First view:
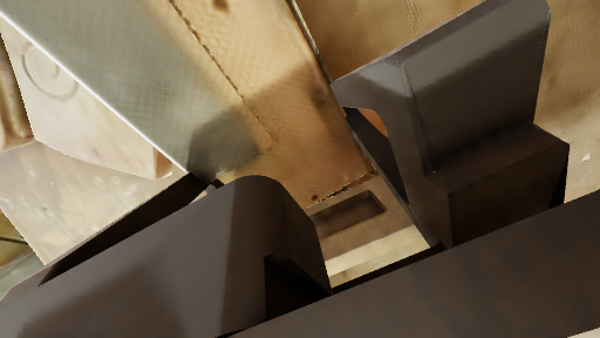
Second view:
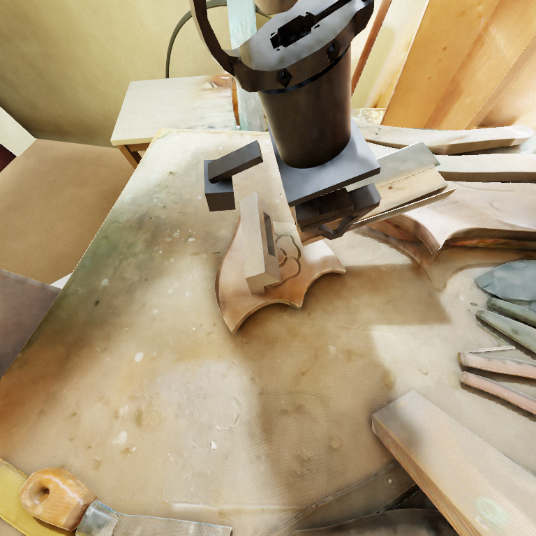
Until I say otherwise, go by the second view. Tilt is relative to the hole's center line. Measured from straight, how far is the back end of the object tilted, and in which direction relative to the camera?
12°, away from the camera
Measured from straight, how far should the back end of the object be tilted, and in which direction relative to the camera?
12°, toward the camera
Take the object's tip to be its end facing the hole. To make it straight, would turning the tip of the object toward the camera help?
No
